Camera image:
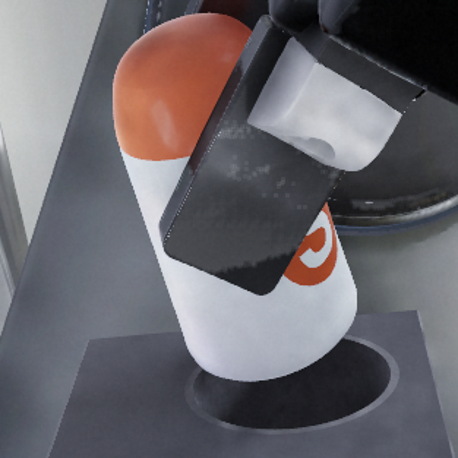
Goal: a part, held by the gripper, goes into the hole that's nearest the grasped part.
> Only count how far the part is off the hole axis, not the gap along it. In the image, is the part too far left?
Yes
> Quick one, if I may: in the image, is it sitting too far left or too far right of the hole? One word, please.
left
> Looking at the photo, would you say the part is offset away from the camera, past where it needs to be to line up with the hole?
Yes
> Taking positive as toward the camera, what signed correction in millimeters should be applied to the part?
+8 mm
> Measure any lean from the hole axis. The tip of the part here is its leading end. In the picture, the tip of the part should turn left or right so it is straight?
left
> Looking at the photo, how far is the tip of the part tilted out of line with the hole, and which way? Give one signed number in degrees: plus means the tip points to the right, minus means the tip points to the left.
11°
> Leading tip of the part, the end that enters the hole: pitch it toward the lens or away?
Toward the lens
